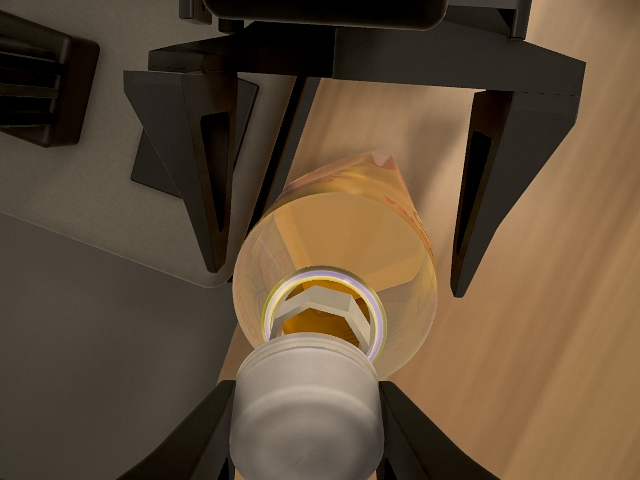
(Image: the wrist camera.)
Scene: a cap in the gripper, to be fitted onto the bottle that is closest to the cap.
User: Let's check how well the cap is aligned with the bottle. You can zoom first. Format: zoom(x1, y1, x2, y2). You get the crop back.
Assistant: zoom(170, 190, 460, 480)
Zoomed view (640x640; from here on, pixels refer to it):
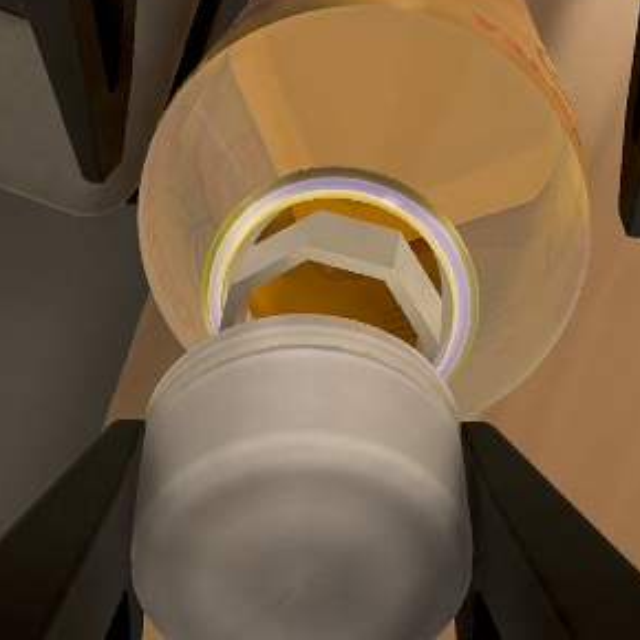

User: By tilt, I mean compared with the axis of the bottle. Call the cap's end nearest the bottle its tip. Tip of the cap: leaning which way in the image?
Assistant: Left

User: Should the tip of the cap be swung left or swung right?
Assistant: It should be swung right.

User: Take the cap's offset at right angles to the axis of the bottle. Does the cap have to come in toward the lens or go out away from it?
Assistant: in

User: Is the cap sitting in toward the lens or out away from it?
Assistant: out

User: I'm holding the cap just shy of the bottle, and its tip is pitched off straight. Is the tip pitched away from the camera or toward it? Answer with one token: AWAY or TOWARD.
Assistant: TOWARD

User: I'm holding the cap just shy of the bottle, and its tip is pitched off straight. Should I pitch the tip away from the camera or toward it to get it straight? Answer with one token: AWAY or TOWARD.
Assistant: AWAY

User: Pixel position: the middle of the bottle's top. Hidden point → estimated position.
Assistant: (323, 355)

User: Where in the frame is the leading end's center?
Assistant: (302, 444)

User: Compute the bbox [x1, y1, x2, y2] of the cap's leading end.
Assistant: [141, 313, 461, 560]

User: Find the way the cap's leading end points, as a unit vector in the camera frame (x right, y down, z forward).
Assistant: [-0.02, -0.45, 0.89]

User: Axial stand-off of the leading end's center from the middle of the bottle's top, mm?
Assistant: 13 mm

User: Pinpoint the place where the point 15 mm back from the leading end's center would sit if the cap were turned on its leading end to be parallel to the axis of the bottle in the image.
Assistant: (277, 532)

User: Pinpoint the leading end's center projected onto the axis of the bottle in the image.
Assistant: (306, 413)

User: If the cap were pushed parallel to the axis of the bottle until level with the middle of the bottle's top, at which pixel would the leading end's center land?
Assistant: (318, 383)

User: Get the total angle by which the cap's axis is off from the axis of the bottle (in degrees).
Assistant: 16°
